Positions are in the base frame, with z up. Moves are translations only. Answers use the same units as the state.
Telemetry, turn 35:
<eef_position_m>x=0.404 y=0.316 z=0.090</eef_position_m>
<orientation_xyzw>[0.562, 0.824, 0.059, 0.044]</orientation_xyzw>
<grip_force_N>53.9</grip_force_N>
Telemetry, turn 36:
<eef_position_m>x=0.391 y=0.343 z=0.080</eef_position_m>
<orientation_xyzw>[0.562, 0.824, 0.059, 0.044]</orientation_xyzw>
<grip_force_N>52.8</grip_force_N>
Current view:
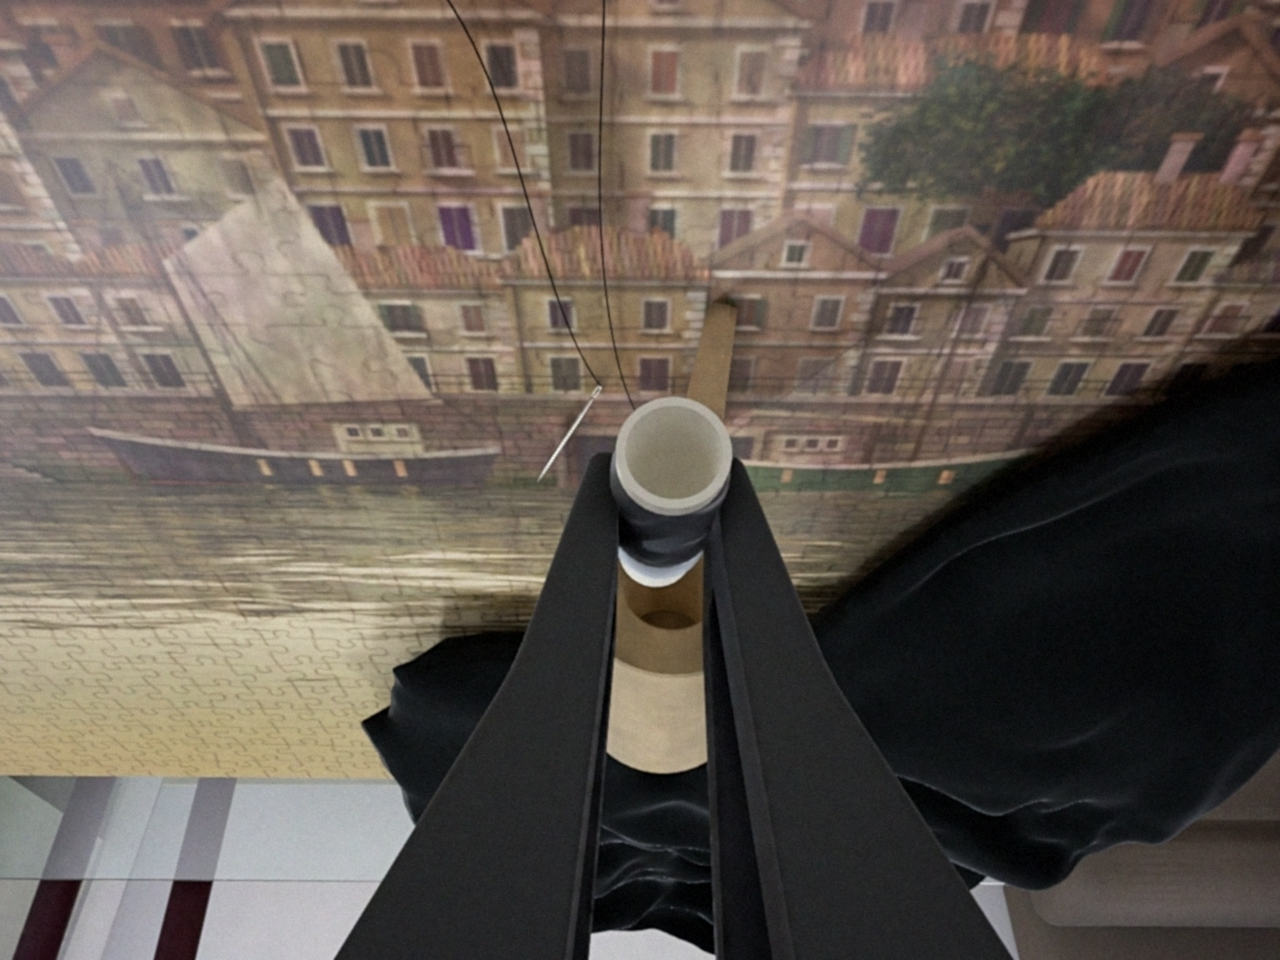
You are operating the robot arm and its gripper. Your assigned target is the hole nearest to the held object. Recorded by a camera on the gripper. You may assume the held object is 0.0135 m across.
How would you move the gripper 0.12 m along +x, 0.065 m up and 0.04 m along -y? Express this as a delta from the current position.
x=0.120 y=-0.040 z=0.065
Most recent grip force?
52.8 N
